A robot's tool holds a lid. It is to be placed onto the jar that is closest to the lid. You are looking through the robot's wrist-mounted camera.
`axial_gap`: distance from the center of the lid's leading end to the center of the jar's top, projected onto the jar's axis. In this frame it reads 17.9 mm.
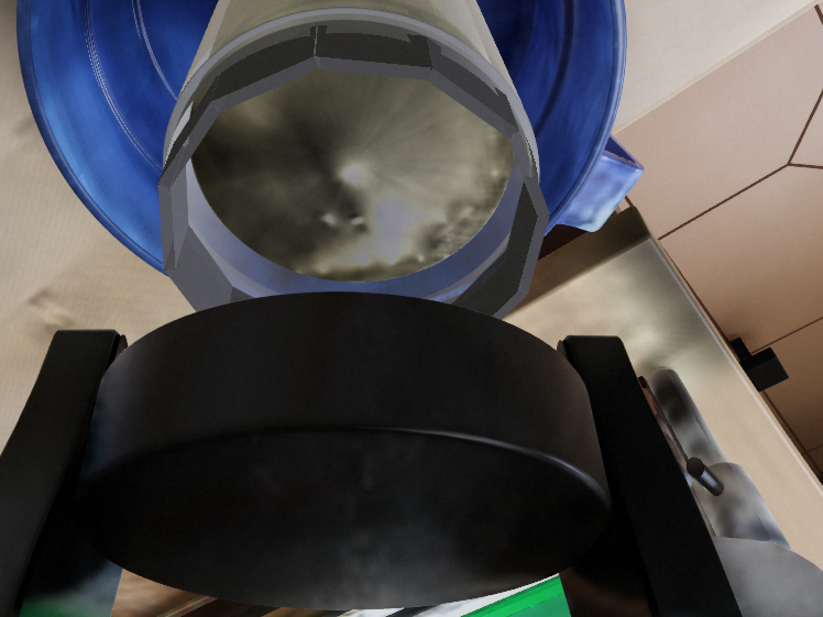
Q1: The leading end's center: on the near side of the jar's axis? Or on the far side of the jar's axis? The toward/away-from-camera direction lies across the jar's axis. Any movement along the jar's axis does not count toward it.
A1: Far side
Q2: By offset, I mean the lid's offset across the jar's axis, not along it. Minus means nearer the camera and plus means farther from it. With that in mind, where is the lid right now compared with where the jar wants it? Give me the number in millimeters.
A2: +11.9 mm
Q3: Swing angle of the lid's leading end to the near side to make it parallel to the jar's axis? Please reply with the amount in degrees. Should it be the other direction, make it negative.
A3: -15
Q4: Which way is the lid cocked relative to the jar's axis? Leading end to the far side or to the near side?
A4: Near side
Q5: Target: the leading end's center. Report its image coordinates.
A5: x=348, y=425
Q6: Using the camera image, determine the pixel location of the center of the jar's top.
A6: x=353, y=242
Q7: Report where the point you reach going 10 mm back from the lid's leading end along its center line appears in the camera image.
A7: x=347, y=513
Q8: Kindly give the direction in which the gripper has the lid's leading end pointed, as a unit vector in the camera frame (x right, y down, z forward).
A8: [-0.03, -0.79, 0.61]
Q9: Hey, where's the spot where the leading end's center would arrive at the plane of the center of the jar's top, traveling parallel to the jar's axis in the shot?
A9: x=349, y=319
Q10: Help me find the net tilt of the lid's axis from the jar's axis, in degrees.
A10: 15 deg
